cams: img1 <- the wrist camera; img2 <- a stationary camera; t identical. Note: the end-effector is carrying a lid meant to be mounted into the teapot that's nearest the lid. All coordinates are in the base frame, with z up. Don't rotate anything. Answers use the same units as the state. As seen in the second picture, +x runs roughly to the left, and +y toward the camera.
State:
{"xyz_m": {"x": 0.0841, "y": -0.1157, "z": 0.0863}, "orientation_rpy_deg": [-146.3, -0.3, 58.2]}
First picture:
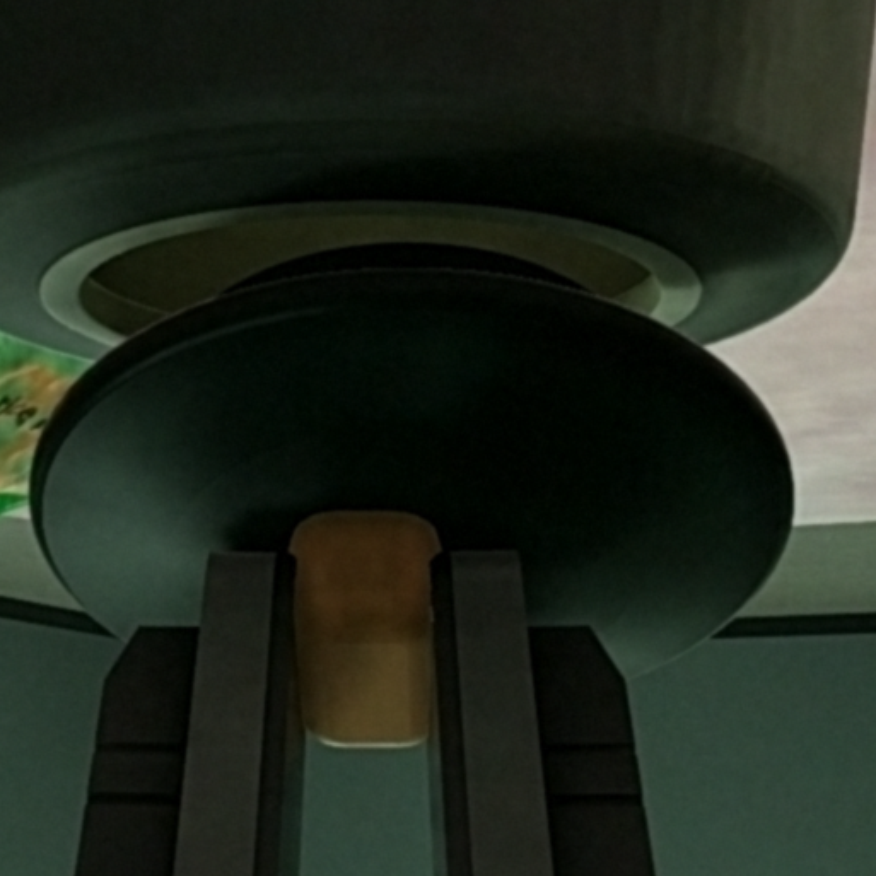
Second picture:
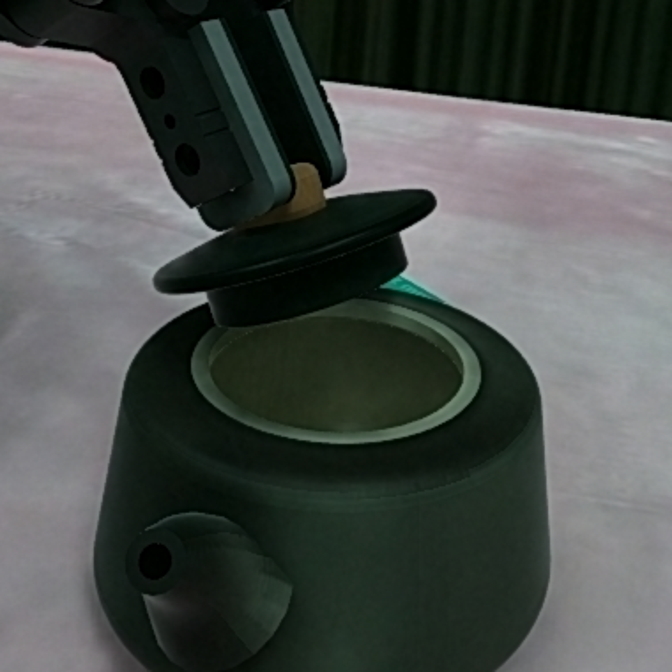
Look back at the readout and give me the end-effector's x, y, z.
{"x": 0.0841, "y": -0.1157, "z": 0.0863}
